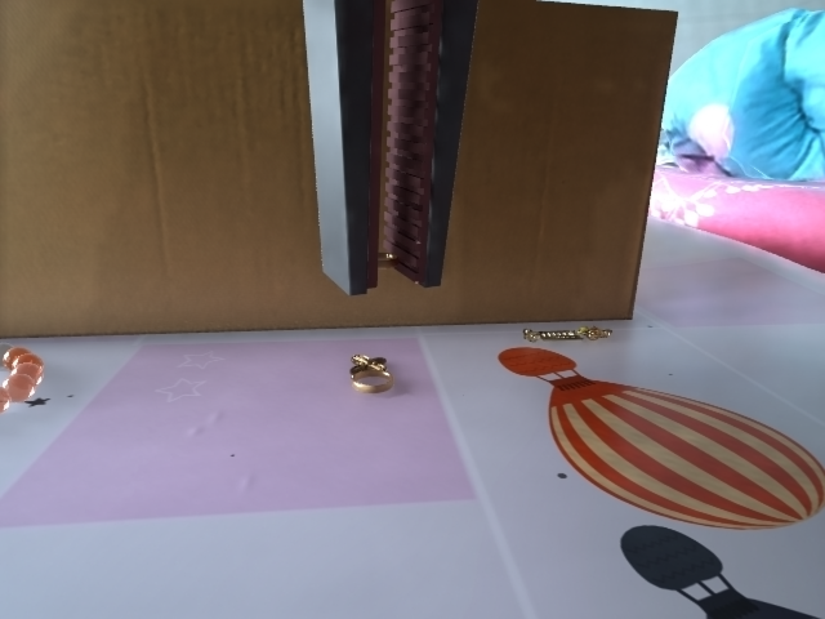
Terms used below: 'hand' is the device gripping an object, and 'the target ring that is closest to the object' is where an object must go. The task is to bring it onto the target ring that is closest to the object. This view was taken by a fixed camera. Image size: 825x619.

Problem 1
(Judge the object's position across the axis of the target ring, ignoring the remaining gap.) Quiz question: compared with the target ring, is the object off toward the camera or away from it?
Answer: Away from it

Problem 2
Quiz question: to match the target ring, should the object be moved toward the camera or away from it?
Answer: Toward it
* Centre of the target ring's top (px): [371, 377]
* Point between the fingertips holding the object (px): [380, 266]
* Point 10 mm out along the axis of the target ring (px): [371, 345]
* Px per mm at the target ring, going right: 3.4
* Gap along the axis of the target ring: 33 mm
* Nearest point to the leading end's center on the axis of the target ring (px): [371, 266]
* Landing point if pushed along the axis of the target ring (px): [377, 373]
